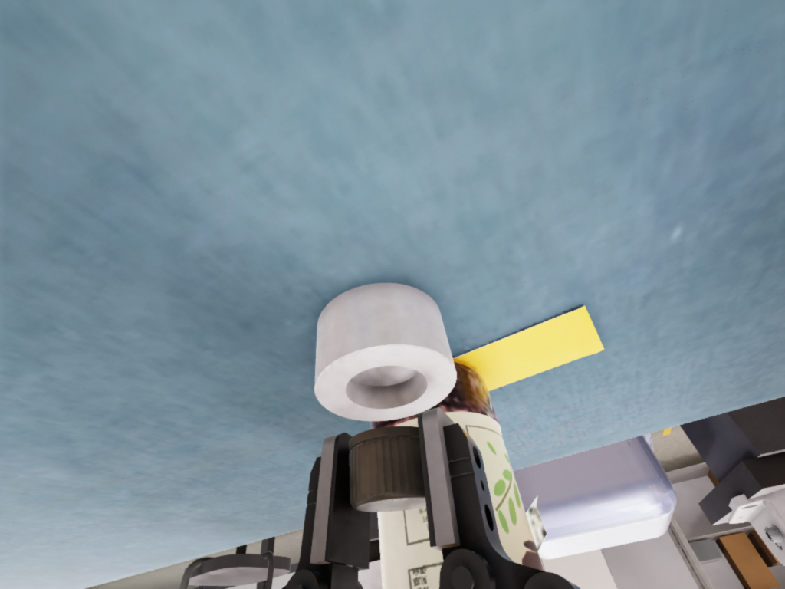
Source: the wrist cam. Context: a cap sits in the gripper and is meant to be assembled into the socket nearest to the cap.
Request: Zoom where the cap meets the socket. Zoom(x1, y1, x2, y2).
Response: zoom(260, 270, 490, 500)
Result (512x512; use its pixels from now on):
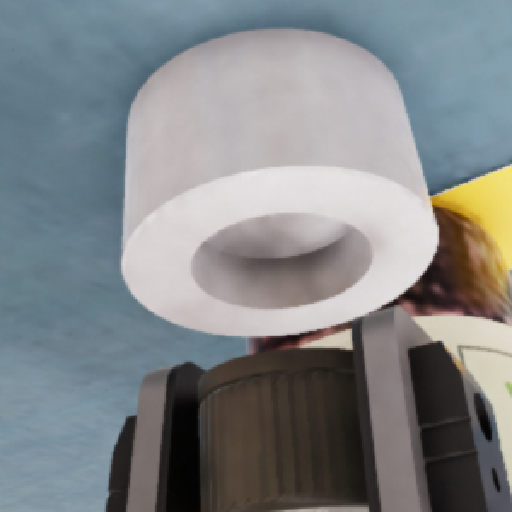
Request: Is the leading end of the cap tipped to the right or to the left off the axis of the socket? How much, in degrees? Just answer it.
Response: Right, 2°
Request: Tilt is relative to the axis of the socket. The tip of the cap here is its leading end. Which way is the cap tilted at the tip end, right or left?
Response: Right
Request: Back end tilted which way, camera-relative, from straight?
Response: Away from the camera.
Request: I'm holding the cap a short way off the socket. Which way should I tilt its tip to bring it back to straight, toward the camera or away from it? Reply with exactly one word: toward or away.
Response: away
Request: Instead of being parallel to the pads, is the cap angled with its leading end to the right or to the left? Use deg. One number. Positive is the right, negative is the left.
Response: 0
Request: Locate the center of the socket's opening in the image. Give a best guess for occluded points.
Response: (283, 264)
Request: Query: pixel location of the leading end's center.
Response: (295, 379)
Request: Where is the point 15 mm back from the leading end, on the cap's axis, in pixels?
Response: (303, 485)
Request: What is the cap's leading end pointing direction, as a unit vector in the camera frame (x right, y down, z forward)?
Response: [-0.08, -0.79, 0.61]
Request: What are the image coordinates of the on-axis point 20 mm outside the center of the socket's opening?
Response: (295, 377)
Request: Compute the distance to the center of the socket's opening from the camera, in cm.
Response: 14.6 cm
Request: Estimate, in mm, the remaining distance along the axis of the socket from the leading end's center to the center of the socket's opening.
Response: 20 mm
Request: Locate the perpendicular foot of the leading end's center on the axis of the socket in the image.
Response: (295, 380)
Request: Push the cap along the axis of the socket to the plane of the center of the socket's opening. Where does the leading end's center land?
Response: (282, 263)
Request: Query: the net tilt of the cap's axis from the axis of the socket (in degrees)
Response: 7°
